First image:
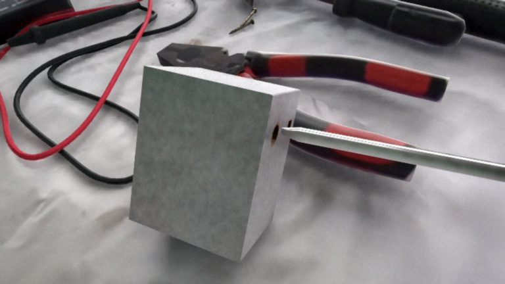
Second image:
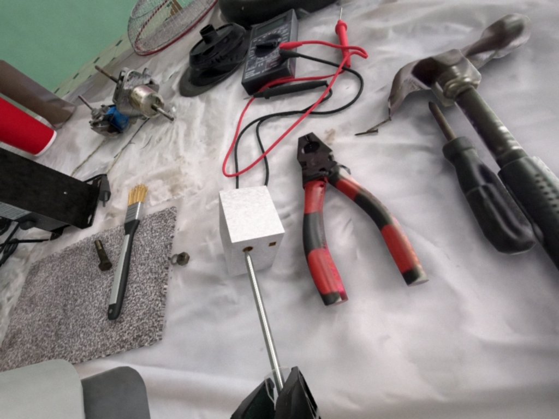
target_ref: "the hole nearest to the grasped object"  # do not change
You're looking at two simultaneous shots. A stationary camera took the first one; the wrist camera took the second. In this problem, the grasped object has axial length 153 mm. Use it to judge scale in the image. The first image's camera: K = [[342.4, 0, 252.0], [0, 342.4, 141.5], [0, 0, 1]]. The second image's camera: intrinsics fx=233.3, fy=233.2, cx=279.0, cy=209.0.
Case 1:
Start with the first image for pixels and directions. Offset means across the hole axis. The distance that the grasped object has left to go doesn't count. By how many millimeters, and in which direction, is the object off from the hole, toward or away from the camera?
2.5 mm toward the camera

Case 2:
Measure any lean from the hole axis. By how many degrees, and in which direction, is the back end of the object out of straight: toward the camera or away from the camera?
3°, toward the camera

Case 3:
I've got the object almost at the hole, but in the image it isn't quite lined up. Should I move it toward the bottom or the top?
bottom

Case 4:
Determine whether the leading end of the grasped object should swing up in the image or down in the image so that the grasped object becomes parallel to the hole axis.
up

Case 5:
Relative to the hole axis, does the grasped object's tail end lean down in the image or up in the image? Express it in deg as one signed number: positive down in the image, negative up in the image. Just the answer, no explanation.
-4
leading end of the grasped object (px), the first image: (282, 131)
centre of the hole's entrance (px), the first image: (275, 134)
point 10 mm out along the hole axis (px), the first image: (302, 141)
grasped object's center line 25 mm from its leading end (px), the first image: (356, 145)
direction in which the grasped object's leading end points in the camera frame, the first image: [-0.92, -0.19, 0.35]
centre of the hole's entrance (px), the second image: (247, 249)
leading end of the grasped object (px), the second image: (246, 251)
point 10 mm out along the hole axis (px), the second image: (251, 261)
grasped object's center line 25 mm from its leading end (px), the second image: (254, 283)
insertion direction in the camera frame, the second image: [-0.32, -0.78, 0.54]
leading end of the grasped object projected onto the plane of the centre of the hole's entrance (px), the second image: (245, 248)
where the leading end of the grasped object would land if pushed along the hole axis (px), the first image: (274, 129)
